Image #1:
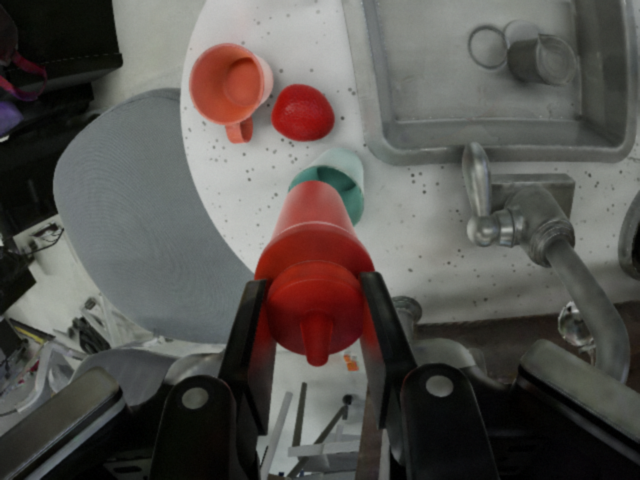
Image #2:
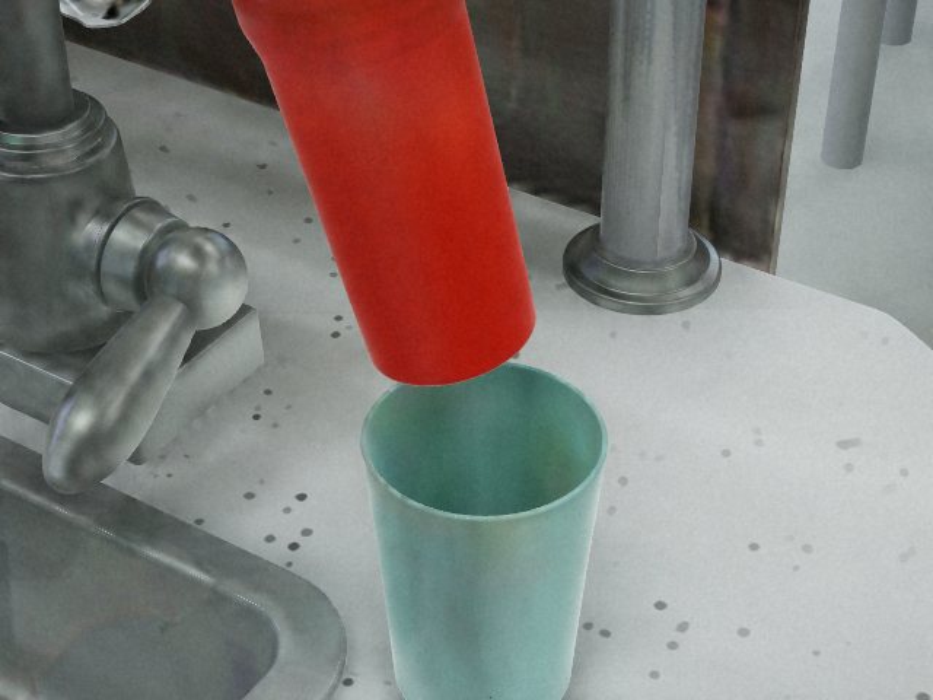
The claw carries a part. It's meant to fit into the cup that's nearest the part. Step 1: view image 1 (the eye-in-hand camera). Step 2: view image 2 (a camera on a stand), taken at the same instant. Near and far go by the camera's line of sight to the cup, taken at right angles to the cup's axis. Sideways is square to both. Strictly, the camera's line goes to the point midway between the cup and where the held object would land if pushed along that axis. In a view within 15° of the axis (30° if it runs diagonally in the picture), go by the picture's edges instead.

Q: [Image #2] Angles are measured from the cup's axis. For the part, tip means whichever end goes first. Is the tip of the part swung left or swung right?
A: It's swung right.
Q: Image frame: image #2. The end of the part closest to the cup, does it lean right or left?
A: It leans right.
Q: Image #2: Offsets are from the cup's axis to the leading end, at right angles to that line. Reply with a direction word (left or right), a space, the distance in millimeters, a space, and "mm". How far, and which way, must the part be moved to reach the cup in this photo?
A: right 5.6 mm
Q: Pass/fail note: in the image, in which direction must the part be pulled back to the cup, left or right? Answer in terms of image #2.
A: Right
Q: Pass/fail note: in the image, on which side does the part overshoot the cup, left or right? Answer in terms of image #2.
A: Left
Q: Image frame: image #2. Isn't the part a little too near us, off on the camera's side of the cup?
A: Yes
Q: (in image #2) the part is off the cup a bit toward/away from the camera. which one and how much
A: toward, 7.4 mm
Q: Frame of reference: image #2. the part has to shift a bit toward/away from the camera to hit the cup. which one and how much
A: away, 7.4 mm
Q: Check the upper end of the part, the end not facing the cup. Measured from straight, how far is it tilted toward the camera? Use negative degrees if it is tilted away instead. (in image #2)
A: -4°
